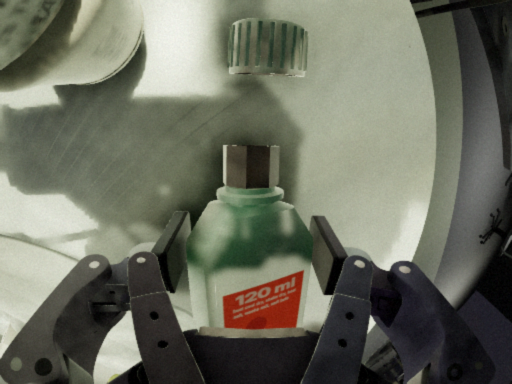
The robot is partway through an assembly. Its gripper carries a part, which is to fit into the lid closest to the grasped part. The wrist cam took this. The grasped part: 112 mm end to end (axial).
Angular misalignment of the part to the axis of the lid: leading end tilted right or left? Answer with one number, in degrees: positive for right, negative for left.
-1
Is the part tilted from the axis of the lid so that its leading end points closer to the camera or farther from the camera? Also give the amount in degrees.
14 degrees farther
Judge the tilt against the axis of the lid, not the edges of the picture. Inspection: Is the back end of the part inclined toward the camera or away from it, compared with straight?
The back end is inclined 14° toward the camera.
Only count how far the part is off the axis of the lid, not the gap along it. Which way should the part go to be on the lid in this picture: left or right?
right
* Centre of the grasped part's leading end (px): (250, 145)
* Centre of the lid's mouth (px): (266, 73)
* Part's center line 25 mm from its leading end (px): (249, 201)
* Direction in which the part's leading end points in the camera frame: [0.03, -0.98, -0.20]
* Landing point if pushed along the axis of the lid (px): (254, 73)
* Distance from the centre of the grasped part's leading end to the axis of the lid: 5.5 mm
